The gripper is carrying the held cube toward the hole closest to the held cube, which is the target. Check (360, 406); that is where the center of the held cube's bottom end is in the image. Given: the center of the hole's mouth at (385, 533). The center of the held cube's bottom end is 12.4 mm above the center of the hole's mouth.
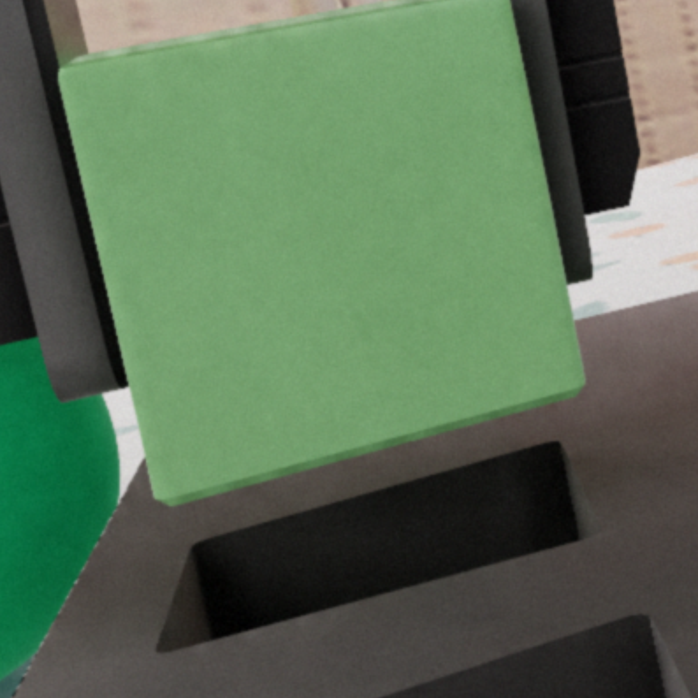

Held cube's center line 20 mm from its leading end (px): (318, 207)
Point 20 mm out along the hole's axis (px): (342, 333)
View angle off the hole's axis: 75.0°
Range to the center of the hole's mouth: 17.6 cm
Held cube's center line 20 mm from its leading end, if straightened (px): (317, 206)
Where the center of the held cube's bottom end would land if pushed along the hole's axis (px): (386, 528)
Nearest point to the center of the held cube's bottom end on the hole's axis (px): (358, 410)
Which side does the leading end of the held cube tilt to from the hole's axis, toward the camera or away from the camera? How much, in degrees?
Away, 2.7°
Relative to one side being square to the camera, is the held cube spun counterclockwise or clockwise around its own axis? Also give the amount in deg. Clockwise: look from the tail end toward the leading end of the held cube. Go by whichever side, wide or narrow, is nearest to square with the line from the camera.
Counterclockwise, 4.0°
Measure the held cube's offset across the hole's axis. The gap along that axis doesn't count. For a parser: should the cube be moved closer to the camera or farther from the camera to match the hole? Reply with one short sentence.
It should be moved closer to the camera.
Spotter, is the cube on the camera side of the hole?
No
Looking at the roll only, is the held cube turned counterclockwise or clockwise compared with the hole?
Counterclockwise
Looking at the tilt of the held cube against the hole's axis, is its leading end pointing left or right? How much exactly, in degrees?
Left, 0.3°
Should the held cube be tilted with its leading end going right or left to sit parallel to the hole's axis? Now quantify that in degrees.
Right, 0.3°
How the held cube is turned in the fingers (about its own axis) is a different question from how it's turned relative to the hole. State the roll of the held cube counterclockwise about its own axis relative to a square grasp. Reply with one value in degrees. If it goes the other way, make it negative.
4.8
